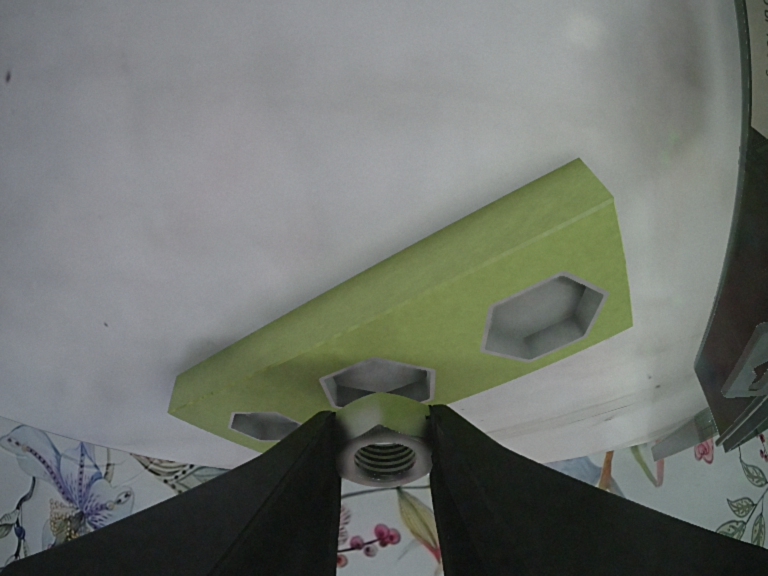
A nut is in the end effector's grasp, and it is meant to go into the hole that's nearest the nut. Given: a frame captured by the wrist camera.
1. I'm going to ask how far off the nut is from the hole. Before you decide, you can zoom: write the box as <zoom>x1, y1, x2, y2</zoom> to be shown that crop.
<zoom>290, 330, 480, 520</zoom>
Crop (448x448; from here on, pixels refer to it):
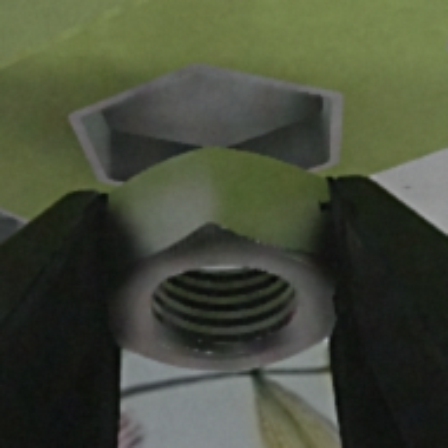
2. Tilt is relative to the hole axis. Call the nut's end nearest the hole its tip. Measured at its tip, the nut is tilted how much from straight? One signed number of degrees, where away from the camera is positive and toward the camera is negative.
+17°
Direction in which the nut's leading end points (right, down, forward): [-0.03, -0.50, 0.87]
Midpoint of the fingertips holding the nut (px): x=221, y=244
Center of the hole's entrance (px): x=212, y=142
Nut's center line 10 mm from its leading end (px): x=222, y=299
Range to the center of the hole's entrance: 10.4 cm
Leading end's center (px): x=219, y=223
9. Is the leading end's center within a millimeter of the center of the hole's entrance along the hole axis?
No
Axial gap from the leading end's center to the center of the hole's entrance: 11 mm
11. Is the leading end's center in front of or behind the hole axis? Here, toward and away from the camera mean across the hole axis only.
In front
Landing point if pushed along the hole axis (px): x=214, y=130
